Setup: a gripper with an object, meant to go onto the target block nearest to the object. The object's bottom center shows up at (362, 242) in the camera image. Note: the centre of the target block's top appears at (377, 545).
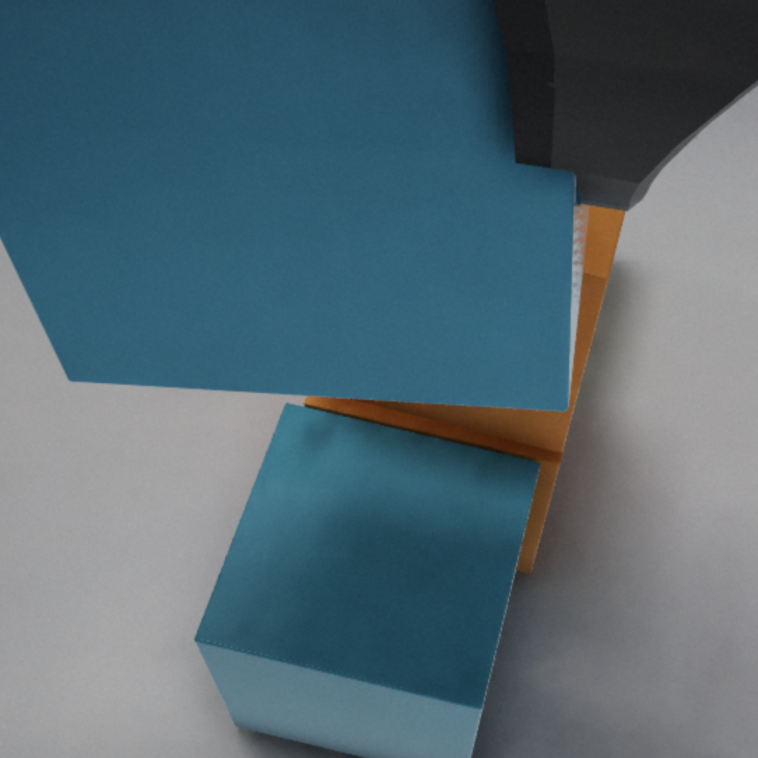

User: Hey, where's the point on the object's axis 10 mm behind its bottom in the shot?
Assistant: (346, 140)

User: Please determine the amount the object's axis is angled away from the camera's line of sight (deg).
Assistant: 54

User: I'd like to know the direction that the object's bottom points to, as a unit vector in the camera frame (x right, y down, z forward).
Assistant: [0.02, 0.62, 0.79]

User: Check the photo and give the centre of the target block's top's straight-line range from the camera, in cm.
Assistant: 15.1 cm

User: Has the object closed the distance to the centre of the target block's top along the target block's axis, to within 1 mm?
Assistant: No

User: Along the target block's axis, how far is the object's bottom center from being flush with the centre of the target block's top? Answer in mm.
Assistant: 62.3 mm

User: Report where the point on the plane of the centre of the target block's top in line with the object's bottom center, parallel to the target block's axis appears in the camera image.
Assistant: (375, 547)

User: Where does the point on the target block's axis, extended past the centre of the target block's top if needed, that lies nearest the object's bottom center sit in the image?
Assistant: (365, 239)

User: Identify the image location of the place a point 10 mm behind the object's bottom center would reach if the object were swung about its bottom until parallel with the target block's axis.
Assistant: (358, 156)

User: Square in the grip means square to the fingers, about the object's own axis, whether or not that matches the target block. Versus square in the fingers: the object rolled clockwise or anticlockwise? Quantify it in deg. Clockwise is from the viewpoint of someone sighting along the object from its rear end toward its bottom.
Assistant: 6° anticlockwise

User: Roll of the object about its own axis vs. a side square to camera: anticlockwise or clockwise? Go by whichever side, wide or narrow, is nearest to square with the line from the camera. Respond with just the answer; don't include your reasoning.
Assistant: Clockwise

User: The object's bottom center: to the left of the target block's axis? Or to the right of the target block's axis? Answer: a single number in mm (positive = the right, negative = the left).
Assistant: -0.3

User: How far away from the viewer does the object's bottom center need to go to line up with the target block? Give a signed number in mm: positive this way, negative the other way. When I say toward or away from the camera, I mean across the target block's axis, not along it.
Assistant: 0.3

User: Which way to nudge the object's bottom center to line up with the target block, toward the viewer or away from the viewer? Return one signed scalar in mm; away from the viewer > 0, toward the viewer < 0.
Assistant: 0.3

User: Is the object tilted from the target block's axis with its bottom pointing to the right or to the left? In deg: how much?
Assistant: 6° right

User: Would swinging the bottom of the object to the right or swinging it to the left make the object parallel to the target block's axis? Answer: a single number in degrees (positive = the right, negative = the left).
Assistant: -6

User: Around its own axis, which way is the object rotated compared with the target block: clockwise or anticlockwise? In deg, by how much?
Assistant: 6° anticlockwise

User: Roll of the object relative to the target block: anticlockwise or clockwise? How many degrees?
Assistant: 6° anticlockwise

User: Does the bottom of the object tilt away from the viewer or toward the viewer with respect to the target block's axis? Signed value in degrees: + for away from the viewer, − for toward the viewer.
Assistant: -12

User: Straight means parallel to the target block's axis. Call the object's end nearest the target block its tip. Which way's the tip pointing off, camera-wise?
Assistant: Toward the camera.
